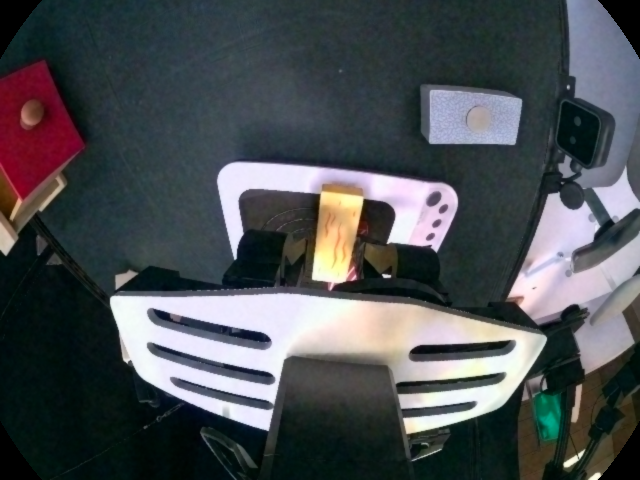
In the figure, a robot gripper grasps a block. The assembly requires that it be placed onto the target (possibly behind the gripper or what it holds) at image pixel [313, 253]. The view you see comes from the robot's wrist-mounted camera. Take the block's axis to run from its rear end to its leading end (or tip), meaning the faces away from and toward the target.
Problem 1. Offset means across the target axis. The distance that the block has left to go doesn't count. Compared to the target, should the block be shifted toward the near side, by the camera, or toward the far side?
Toward the far side, 34 mm.
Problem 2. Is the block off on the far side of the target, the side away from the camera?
No
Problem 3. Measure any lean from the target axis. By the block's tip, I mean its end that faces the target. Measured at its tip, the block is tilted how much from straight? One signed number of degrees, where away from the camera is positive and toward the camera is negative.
+5°
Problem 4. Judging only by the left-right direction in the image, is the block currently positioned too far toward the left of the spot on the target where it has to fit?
No
